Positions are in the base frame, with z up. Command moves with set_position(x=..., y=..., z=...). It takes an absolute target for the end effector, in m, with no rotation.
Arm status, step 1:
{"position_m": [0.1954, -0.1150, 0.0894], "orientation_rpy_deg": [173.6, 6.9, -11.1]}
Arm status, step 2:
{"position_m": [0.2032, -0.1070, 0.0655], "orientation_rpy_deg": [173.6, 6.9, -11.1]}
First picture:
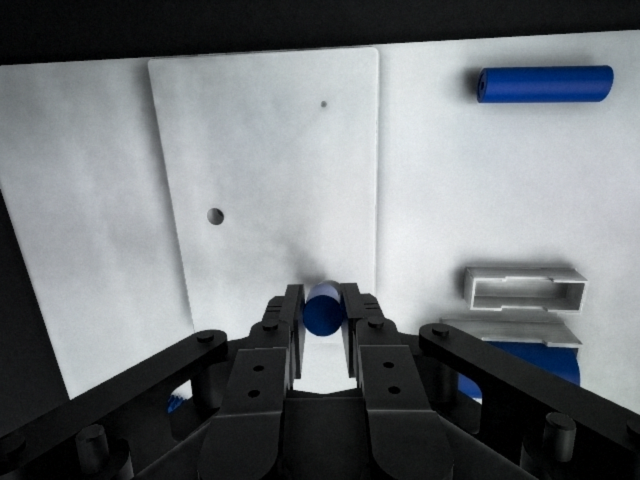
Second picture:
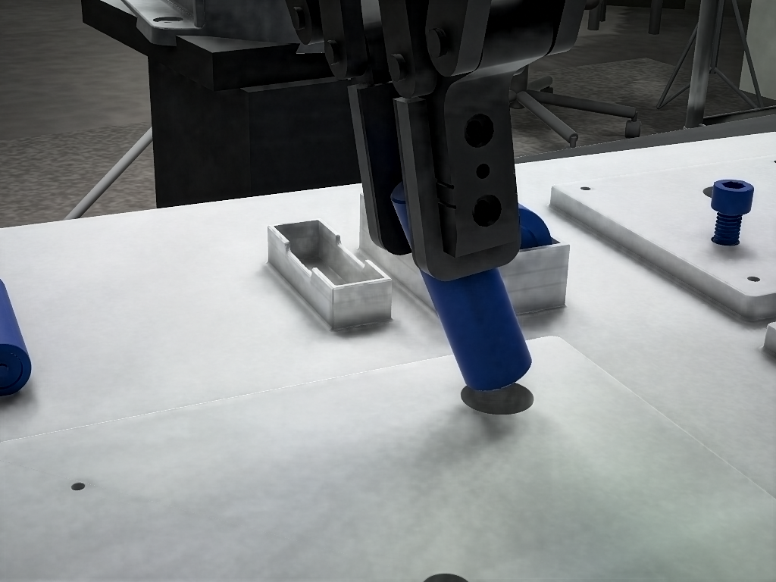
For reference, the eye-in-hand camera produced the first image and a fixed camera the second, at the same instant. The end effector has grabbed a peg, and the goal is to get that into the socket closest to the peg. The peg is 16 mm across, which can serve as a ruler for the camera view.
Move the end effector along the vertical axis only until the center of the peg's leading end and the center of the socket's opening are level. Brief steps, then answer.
Now at [0.2032, -0.1070, 0.0655]
Move by [0.0000, 0.0000, -0.0081]
x: 0.2032 + 0.0000 = 0.2032
y: -0.1070 + 0.0000 = -0.1070
z: 0.0655 - 0.0081 = 0.0574
=> set_position(x=0.2032, y=-0.1070, z=0.0574)
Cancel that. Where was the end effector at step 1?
[0.1954, -0.1150, 0.0894]
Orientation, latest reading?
[173.6, 6.9, -11.1]
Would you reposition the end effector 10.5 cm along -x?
set_position(x=0.0982, y=-0.1070, z=0.0655)
